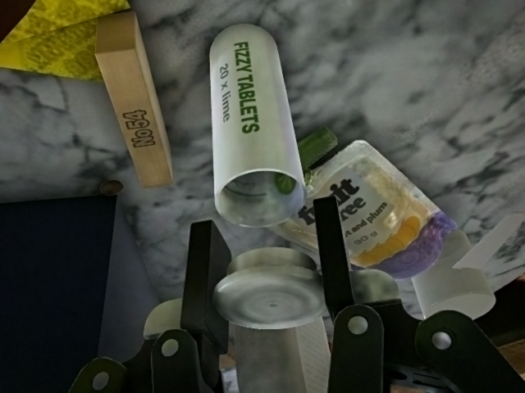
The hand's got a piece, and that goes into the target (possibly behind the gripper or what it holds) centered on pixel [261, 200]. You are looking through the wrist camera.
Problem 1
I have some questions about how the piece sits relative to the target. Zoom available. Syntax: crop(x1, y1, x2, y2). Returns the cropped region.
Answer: crop(130, 140, 360, 370)
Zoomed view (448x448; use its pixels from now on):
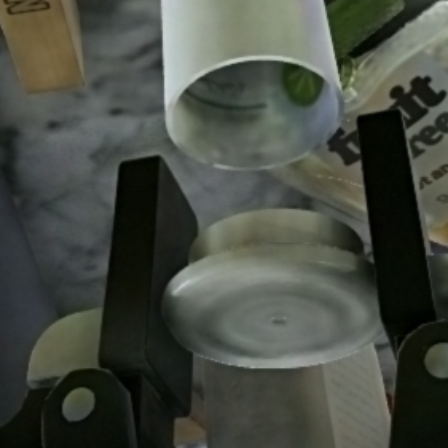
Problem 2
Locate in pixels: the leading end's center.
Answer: (276, 256)
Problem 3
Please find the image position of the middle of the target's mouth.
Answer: (255, 116)
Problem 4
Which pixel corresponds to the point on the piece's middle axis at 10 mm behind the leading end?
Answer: (279, 315)
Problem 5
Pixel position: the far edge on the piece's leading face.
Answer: (281, 298)
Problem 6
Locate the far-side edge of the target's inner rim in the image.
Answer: (261, 166)
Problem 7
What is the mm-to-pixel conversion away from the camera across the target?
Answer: 3.8
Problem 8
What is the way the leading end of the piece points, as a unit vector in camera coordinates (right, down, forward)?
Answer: [-0.02, -0.77, 0.63]
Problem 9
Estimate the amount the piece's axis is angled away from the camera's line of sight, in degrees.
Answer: 60
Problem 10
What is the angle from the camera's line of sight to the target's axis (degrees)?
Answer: 51
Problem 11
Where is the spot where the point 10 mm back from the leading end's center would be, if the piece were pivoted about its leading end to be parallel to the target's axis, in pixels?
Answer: (283, 314)
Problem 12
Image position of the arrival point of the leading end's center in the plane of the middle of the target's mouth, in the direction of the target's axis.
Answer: (262, 141)
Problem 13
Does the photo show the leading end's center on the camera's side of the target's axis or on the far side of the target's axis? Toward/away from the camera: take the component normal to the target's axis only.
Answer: far side
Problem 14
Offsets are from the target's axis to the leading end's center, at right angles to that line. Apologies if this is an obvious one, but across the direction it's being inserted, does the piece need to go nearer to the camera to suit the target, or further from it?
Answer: nearer
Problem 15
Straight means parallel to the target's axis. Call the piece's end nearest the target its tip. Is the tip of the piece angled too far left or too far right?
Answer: Too far right
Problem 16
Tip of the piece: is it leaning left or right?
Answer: Right.
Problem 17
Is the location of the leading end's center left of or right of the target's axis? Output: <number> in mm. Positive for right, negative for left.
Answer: 0.6
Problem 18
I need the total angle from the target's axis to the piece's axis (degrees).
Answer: 4
